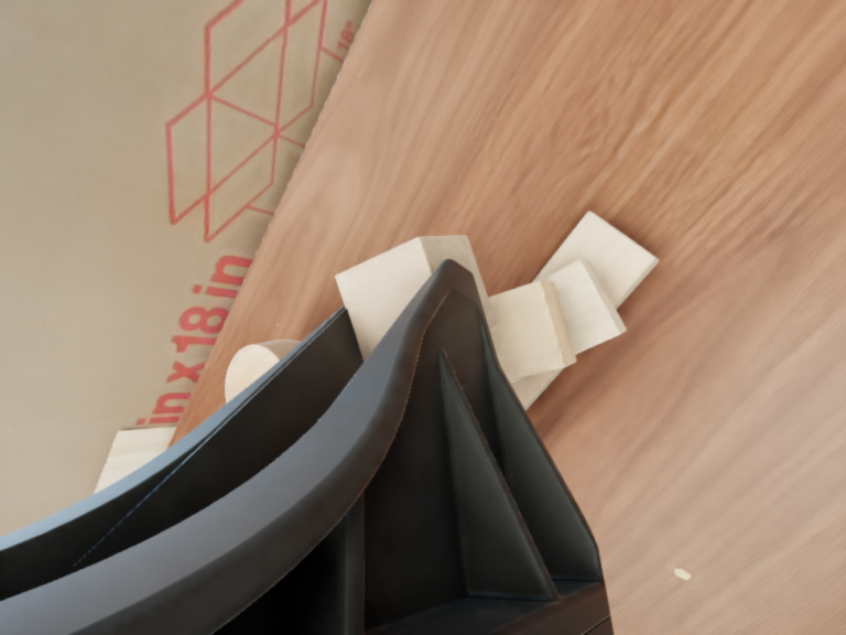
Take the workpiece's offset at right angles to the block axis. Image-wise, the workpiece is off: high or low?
High

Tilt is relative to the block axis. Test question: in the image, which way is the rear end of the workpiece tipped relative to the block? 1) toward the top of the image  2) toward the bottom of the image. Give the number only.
2

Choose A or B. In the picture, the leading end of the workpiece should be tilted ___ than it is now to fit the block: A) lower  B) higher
A

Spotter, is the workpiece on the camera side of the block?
No

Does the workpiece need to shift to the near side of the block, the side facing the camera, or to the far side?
near

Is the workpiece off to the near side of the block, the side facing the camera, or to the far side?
far
